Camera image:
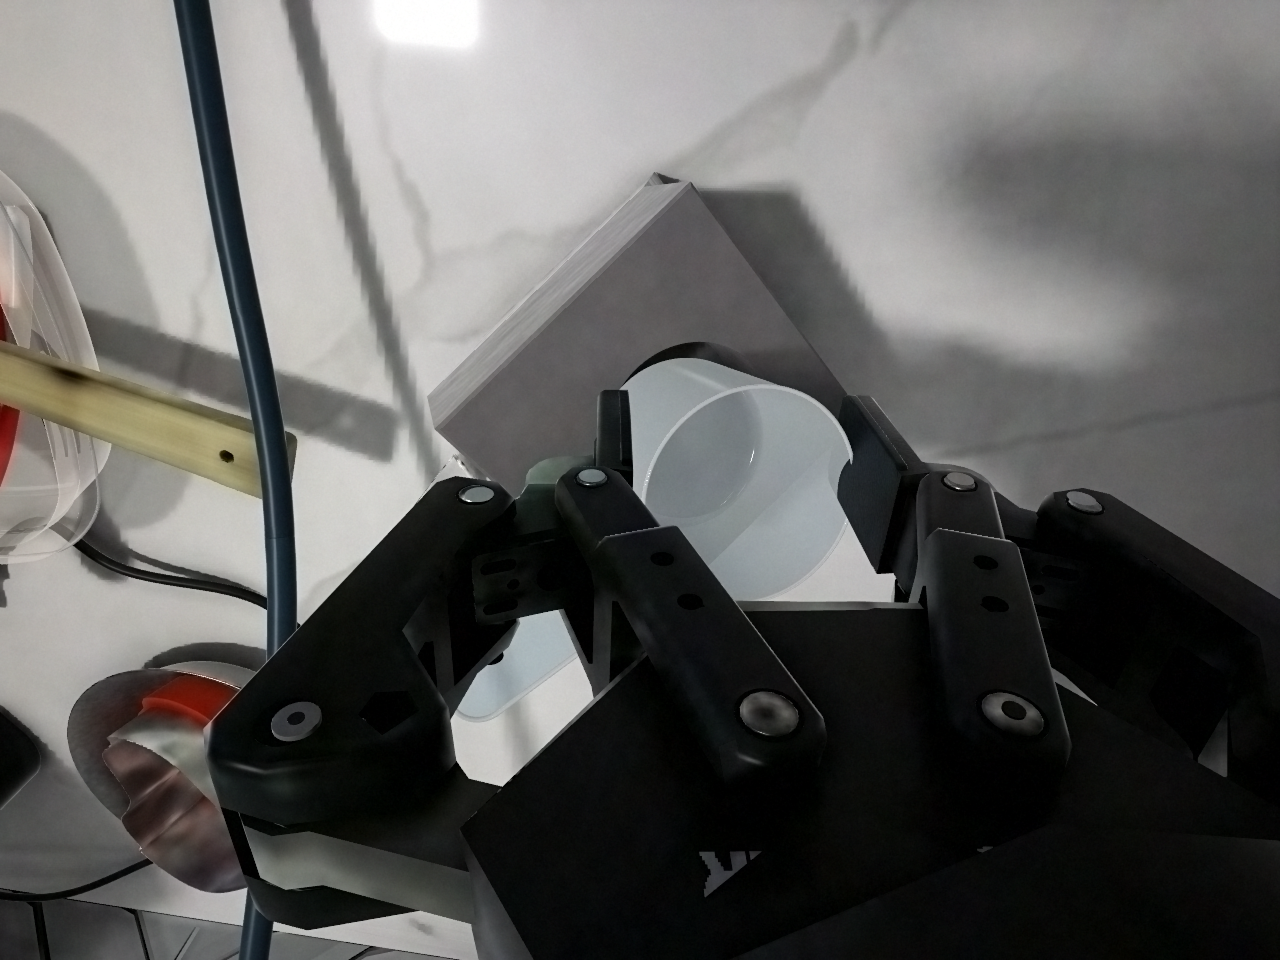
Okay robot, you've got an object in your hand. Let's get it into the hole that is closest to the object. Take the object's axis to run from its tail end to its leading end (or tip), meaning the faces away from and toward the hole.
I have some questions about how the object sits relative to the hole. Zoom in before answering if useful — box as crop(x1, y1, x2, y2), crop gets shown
crop(490, 300, 820, 630)
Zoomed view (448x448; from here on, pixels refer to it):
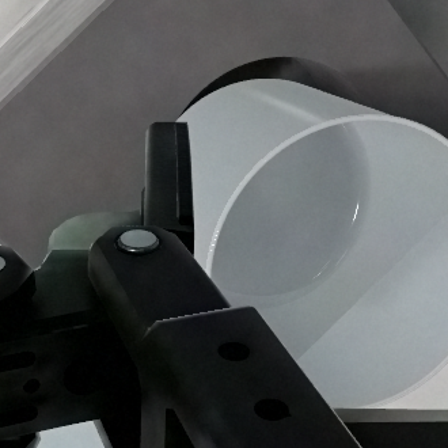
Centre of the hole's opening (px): (276,180)
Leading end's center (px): (256,194)
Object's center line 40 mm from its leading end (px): (337,256)
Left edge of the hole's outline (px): (157,190)
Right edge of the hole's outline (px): (387,171)
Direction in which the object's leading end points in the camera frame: [-0.27, -0.29, 0.92]
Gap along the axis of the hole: 1 mm
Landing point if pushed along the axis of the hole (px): (253,192)
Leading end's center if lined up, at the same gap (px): (279,182)
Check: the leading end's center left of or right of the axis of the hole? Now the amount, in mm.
Left, 5 mm
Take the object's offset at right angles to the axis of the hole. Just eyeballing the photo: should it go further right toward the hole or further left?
It should go further right.
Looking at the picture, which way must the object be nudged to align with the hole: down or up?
Up
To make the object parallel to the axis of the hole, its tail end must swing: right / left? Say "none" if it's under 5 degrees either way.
none
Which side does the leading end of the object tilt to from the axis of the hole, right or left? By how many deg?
Right, 1 degree
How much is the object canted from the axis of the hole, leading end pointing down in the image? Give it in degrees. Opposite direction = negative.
+1
